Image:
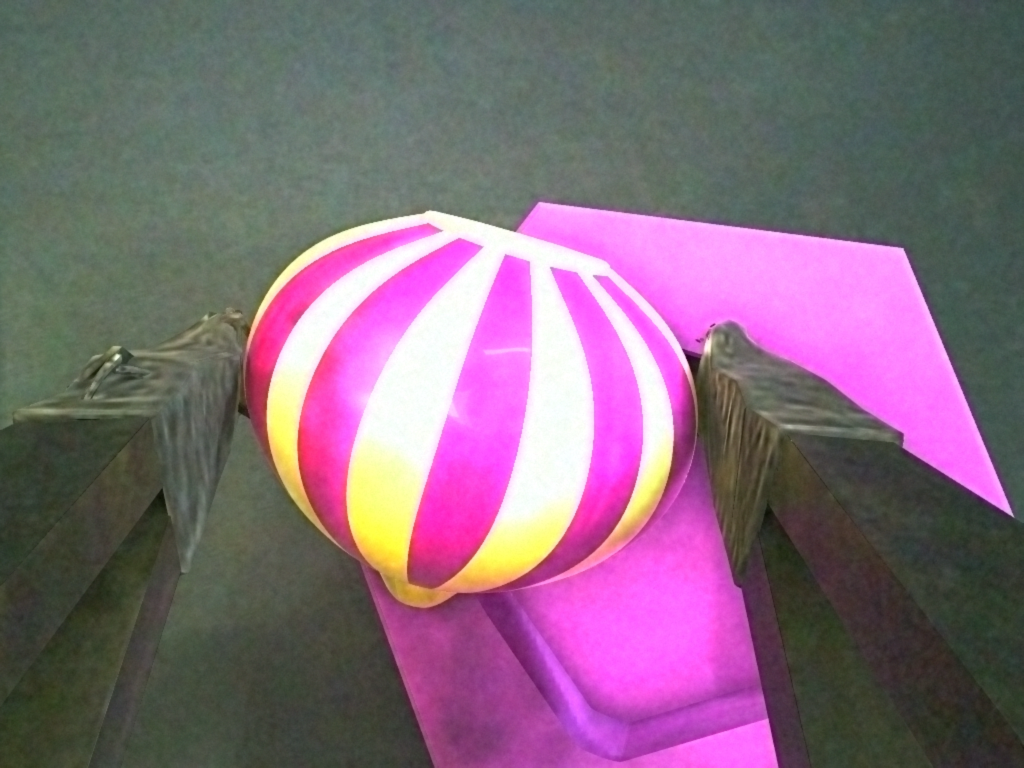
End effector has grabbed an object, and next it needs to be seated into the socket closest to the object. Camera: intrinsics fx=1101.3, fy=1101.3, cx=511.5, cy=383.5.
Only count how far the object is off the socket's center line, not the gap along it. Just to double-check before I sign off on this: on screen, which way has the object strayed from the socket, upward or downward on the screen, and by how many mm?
Upward, 18.2 mm

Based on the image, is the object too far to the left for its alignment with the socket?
Yes

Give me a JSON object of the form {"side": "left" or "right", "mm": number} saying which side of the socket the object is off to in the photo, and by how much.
{"side": "left", "mm": 24.4}

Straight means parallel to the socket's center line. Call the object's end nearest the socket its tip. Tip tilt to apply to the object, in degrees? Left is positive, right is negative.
-12°

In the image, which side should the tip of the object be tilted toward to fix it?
Right

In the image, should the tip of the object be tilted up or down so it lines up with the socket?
down

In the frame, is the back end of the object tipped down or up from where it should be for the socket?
down

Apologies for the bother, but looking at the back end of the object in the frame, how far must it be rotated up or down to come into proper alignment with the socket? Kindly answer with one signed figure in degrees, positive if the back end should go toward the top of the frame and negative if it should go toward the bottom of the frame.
+17°
